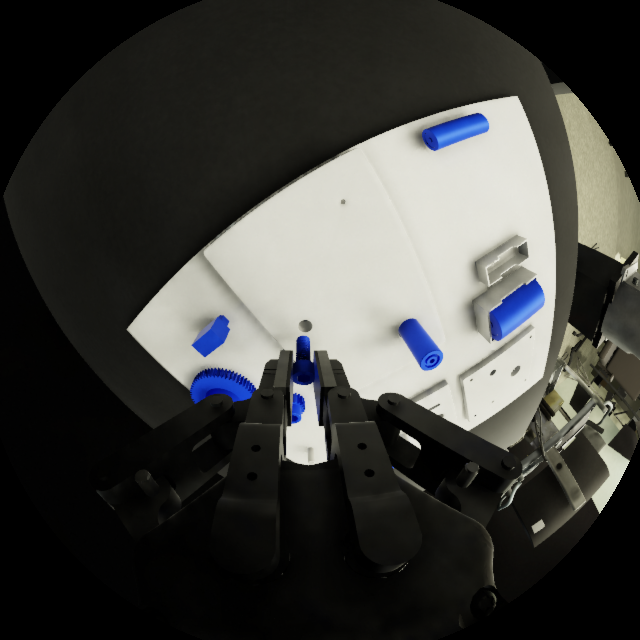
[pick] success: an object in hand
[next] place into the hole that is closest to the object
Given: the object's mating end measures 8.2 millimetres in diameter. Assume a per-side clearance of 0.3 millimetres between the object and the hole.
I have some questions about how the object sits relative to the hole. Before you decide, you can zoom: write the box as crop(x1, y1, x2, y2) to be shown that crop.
crop(250, 300, 350, 400)
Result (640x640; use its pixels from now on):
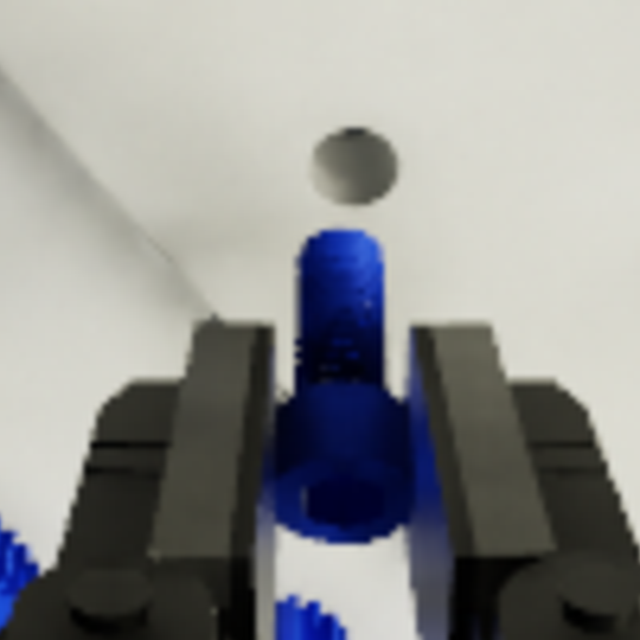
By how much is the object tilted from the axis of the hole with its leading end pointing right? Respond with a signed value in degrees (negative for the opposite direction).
1
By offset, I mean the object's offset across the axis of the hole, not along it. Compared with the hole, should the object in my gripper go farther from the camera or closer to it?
It should go closer to the camera.
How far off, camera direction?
3.1 mm too far from the camera.
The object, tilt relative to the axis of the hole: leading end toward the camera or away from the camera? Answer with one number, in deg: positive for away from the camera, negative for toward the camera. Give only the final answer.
-11
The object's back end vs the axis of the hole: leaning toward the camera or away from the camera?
away
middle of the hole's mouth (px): (353, 168)
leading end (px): (340, 257)
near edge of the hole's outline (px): (351, 129)
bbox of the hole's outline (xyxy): [308, 129, 398, 206]
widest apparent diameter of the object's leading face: 86 px
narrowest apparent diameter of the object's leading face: 60 px
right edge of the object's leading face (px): (383, 256)
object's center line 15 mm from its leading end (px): (341, 379)
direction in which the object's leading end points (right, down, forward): [-0.06, -0.65, 0.76]
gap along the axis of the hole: 10.8 mm
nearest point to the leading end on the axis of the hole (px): (356, 229)
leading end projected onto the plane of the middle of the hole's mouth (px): (337, 196)
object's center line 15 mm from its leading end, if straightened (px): (343, 356)
